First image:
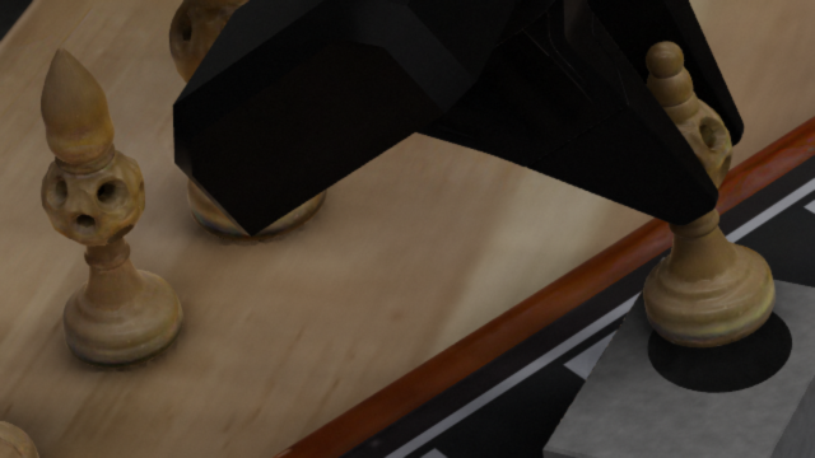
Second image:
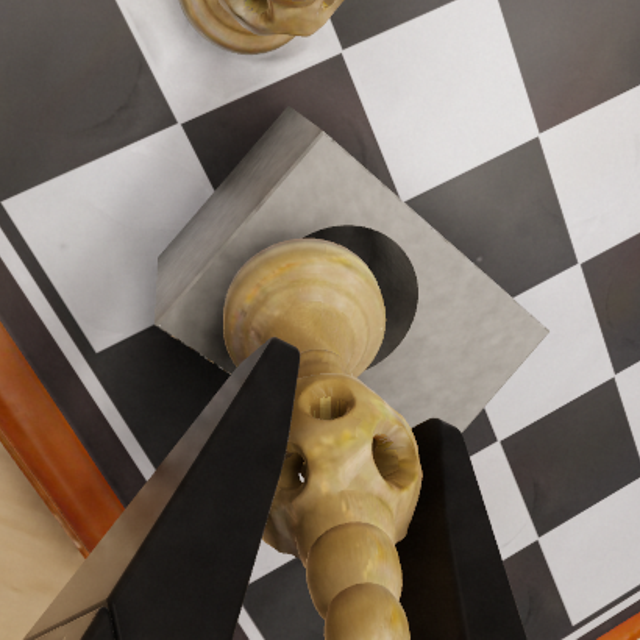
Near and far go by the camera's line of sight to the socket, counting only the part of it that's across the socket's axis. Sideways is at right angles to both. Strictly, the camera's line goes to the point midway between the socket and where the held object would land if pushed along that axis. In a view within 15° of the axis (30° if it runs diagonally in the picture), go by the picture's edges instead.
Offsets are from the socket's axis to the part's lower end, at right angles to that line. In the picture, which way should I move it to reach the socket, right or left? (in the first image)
right
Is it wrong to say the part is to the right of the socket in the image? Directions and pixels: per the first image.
Yes
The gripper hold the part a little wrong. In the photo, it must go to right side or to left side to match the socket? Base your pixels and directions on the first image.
Right side
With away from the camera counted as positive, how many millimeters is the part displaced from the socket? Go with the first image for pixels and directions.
8.0 mm
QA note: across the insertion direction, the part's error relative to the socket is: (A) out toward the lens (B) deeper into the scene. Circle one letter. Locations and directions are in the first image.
B
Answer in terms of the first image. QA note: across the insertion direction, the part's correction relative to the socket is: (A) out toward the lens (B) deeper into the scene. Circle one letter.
A
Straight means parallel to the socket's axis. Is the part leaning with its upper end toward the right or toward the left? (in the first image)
Its upper end is leaning toward the left.
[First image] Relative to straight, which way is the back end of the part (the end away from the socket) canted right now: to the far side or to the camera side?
Far side
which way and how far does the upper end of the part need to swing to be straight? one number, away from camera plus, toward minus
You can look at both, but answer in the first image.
-5.1°
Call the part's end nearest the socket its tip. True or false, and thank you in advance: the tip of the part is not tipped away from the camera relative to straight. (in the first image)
True
